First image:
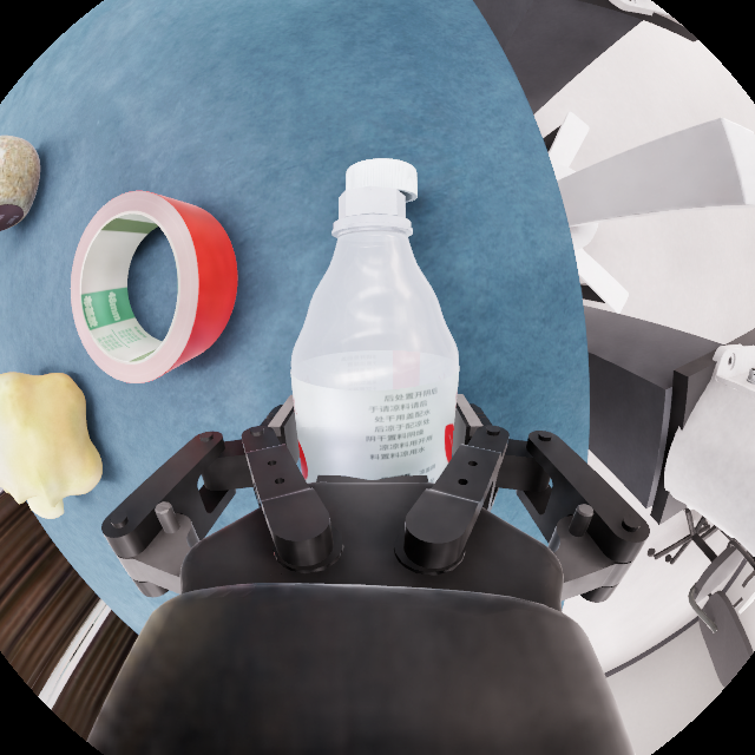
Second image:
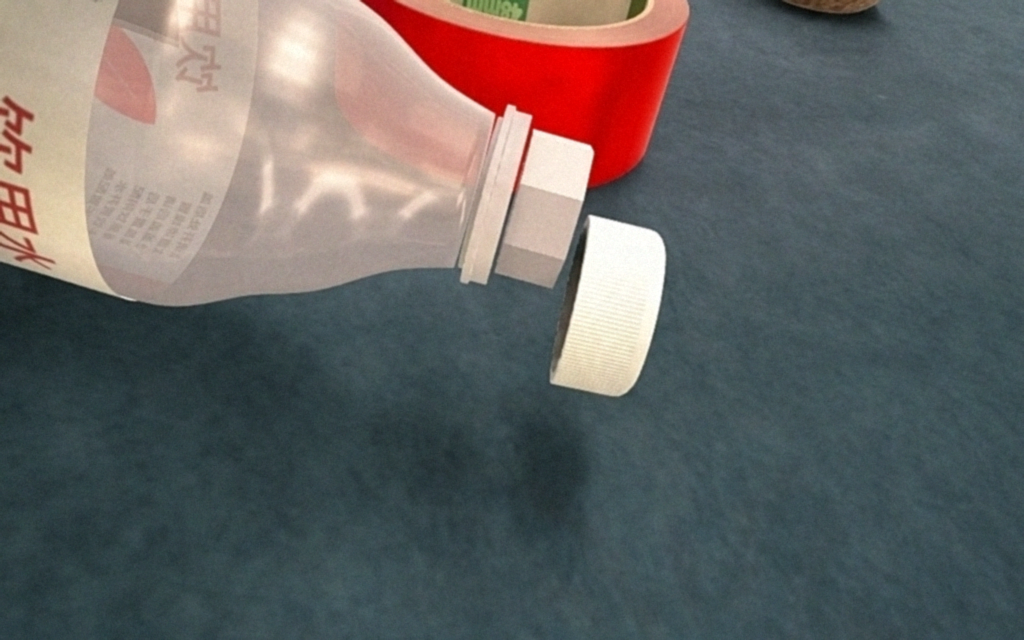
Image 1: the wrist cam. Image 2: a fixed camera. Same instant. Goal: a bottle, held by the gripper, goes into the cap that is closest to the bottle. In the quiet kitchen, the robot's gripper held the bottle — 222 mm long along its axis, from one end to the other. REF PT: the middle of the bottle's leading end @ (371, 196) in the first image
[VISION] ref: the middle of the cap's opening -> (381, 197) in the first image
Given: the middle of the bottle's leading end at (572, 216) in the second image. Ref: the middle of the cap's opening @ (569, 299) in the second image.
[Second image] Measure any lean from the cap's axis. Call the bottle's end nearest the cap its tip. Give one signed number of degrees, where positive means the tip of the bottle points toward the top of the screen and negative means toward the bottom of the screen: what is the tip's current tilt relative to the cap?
-3

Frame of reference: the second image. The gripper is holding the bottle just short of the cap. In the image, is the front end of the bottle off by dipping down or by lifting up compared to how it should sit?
down

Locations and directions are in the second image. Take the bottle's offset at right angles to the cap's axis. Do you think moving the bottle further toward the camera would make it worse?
Yes

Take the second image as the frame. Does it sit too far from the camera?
No.

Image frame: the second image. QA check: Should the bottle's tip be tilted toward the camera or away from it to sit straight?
The tip should be tilted 2° toward the camera.
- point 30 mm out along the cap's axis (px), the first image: (382, 261)
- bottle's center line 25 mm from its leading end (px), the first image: (372, 255)
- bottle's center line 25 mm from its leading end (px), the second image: (435, 178)
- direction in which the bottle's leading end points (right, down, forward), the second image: [0.96, 0.26, 0.05]
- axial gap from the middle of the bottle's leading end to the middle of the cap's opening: 3.1 mm
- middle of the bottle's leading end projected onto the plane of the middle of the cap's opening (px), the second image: (589, 220)
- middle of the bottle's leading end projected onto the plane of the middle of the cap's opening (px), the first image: (371, 189)

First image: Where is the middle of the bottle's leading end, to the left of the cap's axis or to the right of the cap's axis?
left

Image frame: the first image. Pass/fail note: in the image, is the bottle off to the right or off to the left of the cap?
Off to the left
